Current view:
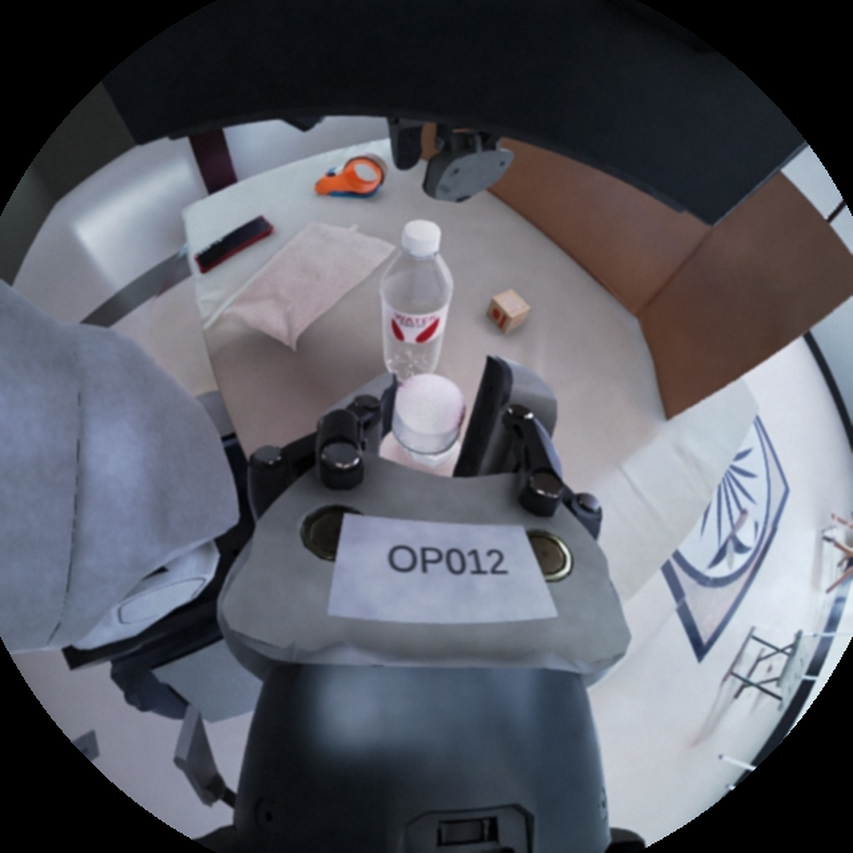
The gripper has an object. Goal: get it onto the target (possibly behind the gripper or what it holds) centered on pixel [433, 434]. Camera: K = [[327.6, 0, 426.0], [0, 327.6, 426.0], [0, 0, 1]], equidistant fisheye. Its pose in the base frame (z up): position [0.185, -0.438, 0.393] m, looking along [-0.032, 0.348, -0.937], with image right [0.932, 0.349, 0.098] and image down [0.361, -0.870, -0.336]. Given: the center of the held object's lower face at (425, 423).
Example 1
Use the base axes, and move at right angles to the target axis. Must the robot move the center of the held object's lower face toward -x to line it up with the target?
No
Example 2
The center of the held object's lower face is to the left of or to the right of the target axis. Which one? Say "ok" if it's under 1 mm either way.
Left
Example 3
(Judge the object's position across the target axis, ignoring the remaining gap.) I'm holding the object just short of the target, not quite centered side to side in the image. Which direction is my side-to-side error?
Leftward.
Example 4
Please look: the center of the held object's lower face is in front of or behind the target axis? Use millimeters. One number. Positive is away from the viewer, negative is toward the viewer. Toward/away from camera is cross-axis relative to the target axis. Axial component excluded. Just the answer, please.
-3
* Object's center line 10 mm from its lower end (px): (428, 413)
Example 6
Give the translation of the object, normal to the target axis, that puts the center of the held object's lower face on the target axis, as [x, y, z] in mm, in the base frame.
[5.4, 3.0, 0.0]
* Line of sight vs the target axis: 20°
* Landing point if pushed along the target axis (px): (422, 435)
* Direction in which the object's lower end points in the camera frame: [-0.13, 0.46, 0.88]
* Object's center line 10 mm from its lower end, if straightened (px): (427, 415)
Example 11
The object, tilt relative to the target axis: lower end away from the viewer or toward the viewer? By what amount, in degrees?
8° toward
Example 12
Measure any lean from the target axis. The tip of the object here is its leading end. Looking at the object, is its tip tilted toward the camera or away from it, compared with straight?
toward
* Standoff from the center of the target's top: 19 mm
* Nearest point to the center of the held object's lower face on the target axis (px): (438, 422)
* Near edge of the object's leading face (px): (415, 454)
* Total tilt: 8°
